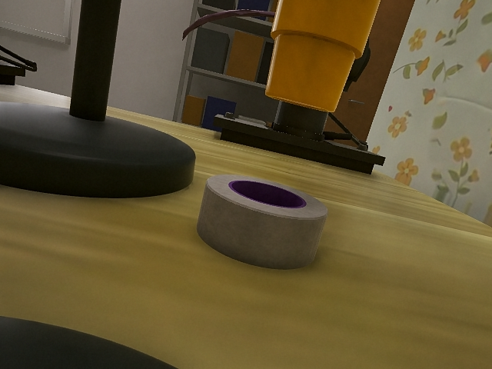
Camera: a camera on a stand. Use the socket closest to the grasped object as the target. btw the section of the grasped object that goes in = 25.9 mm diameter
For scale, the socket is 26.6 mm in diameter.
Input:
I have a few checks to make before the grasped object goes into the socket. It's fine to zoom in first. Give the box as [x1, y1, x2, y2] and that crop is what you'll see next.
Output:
[160, 0, 450, 290]
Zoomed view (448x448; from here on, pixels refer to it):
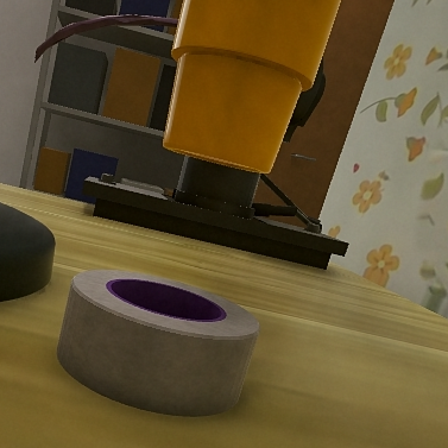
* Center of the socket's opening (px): (166, 298)
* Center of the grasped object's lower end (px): (215, 160)
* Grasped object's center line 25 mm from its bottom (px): (248, 41)
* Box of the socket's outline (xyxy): [111, 280, 221, 319]
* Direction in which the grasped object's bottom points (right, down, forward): [-0.24, 0.94, 0.22]
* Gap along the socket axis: 32.9 mm
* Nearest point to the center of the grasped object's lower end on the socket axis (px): (203, 157)
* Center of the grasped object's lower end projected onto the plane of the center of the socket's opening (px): (177, 300)
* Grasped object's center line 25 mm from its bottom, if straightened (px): (247, 40)

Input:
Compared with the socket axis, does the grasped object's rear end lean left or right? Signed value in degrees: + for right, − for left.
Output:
1

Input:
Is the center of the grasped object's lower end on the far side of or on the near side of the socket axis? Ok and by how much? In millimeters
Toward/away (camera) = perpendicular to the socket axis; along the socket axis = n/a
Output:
Far side, 0.6 mm
